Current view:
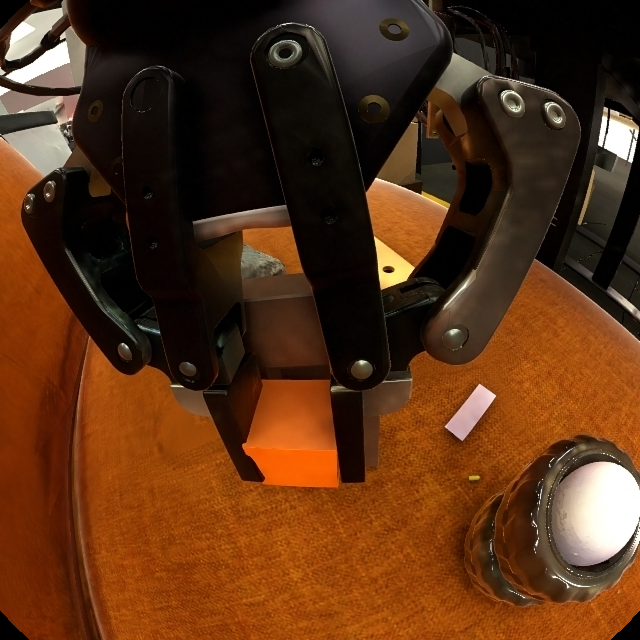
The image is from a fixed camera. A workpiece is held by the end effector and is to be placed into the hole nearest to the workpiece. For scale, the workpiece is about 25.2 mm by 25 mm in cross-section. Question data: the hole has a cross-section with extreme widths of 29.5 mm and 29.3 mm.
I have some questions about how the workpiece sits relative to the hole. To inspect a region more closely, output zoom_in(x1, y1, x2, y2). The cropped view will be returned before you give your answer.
zoom_in(210, 330, 420, 540)
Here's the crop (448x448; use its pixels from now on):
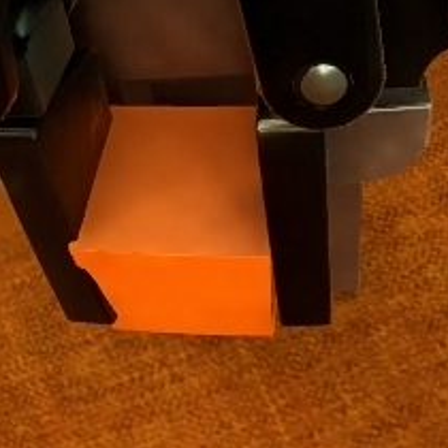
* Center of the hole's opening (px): (224, 149)
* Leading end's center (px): (196, 159)
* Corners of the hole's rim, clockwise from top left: (117, 80), (309, 69), (318, 206), (154, 211)
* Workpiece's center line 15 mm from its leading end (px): (186, 237)
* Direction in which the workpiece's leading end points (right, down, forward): [0.05, -0.57, 0.82]
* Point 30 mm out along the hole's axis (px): (204, 301)
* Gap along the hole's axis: 2.1 mm

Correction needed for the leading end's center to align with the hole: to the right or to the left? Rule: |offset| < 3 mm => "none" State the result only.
Right

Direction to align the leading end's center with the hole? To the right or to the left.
Right

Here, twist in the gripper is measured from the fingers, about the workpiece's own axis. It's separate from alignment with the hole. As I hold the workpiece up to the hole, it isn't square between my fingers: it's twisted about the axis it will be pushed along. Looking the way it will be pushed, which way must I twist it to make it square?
Counterclockwise

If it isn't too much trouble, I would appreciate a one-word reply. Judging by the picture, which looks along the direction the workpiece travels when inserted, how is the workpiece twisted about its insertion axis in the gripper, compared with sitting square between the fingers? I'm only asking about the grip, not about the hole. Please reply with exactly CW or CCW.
CW

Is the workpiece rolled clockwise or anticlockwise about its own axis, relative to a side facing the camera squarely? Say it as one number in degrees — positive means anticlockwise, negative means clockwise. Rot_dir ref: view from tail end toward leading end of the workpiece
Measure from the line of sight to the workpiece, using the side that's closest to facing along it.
11

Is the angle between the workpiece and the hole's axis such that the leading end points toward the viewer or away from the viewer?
Toward

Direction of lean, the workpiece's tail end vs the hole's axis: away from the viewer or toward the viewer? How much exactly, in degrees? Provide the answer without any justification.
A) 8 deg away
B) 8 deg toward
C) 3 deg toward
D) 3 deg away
A

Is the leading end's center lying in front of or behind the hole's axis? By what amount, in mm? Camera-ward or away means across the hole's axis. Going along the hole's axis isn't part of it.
1.0 mm behind

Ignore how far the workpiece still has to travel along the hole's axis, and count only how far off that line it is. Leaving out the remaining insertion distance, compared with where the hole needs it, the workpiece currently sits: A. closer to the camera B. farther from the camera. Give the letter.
B

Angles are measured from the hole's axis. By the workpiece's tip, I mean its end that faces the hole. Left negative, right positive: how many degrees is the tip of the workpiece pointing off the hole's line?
-2°

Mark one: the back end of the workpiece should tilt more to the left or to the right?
left
